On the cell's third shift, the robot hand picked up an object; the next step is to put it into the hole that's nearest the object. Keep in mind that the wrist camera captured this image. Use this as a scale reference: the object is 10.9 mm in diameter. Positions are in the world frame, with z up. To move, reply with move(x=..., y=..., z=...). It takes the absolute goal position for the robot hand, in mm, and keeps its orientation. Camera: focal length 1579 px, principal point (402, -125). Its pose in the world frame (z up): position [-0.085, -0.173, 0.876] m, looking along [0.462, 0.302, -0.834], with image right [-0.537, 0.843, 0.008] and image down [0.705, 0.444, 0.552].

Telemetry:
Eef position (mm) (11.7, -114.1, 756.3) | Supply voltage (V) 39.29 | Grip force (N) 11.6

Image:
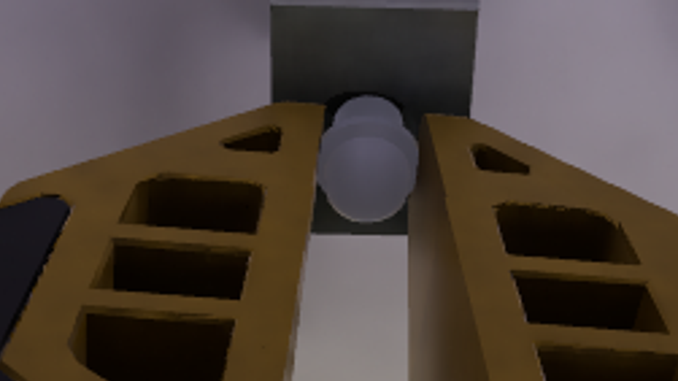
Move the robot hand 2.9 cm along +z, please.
move(x=11.7, y=-114.1, z=785.3)
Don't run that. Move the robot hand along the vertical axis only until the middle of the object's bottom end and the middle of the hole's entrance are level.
move(x=11.7, y=-114.1, z=755.7)
